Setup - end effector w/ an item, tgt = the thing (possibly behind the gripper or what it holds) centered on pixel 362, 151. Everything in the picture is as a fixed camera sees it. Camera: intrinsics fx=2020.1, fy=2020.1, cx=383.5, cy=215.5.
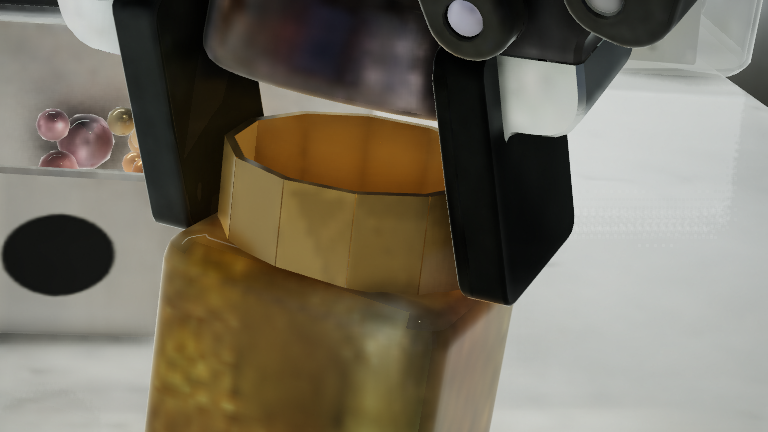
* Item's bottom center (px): (363, 93)
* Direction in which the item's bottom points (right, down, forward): [-0.20, 0.97, 0.16]

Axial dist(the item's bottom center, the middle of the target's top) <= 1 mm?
No
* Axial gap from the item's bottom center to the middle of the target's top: 9.3 mm
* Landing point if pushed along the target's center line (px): (355, 157)
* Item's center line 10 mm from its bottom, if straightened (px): (371, 22)

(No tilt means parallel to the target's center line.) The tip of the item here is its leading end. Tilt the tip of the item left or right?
Right

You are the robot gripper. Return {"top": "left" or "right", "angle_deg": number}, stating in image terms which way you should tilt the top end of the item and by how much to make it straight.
{"top": "left", "angle_deg": 5}

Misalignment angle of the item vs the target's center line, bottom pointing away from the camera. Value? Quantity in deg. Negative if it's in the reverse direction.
-9

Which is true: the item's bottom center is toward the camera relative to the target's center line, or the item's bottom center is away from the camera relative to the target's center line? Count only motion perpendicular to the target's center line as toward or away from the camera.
Toward

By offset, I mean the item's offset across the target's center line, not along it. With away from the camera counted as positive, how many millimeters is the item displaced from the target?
-3.3 mm
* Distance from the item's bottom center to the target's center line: 3.4 mm
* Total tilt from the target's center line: 11 degrees
